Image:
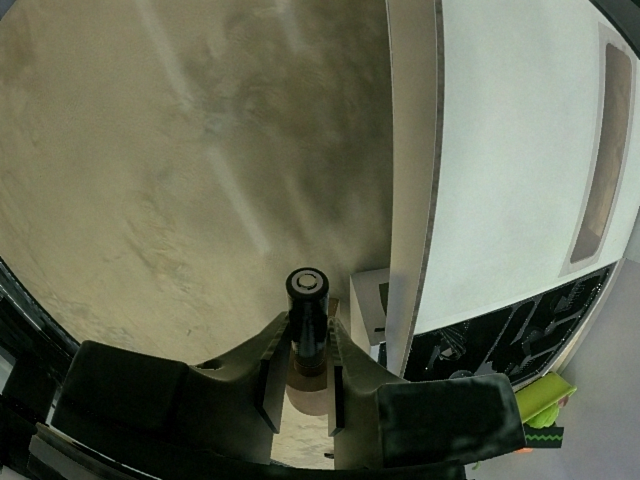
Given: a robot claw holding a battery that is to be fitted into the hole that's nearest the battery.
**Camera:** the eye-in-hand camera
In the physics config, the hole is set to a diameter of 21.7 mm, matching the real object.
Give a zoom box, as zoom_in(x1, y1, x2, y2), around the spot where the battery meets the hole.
zoom_in(240, 260, 410, 430)
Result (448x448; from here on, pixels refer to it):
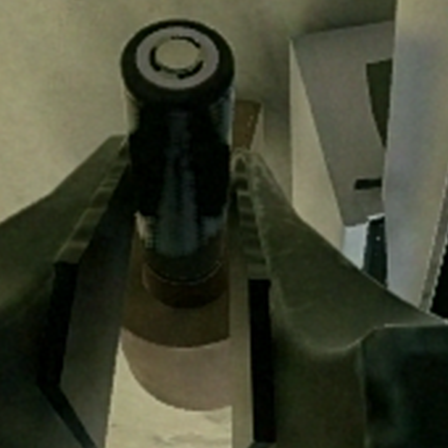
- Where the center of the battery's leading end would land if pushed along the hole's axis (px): (186, 270)
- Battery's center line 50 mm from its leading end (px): (179, 115)
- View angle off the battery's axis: 28°
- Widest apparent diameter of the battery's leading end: 82 px
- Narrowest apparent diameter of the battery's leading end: 70 px
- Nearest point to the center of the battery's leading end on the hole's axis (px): (184, 249)
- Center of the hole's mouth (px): (187, 268)
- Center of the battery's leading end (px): (183, 250)
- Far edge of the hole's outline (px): (180, 232)
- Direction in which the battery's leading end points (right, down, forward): [-0.02, 0.78, 0.63]
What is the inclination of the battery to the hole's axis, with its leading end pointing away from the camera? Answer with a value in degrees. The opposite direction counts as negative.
6
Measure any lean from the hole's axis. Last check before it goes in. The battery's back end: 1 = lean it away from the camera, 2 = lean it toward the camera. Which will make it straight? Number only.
1
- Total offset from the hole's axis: 0.4 mm
